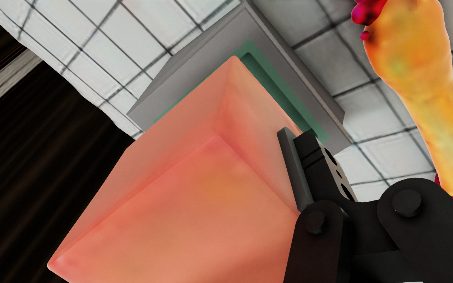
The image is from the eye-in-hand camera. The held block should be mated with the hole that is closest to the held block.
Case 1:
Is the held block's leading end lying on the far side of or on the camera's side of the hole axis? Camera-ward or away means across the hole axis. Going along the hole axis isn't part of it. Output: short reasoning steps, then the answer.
Leading end at (227, 157), hole at (240, 130)
Gap along the axis ≈ 54.6 mm
Pushed straight in, it lands at (233, 111)
Its miss has a component of 18.5 px towards the camera
Scale that way ≈ 1.46 px/mm
Offset = 18.5 / 1.46 = 12.7 mm
=> camera's side
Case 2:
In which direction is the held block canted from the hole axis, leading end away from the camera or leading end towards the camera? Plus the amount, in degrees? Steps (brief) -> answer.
Leading end at (227, 157)
50 mm back along its center line: (218, 236)
If it were straight, that would be at (218, 236)
The difference has a component of 0.4 px away from the camera
At about 2.19 px/mm, that's 0.4 / 2.19 = 0.2 mm
Its back end leans asin(0.2 / 50) = 0° that way
=> 0°
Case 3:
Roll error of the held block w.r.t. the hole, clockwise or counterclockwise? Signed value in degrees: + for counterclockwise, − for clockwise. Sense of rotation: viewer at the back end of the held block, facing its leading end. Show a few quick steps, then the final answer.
Across its leading end, its midline runs from (174, 105) to (273, 203)
Matched to the hole, that would run from (175, 104) to (272, 203)
So it's rolled about 1° counterclockwise
=> 1
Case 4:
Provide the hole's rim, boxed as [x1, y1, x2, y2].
[162, 50, 319, 192]
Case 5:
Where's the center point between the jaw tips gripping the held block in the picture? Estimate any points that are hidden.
(221, 198)
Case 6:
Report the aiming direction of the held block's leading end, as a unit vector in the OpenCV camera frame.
[0.08, -0.49, 0.87]
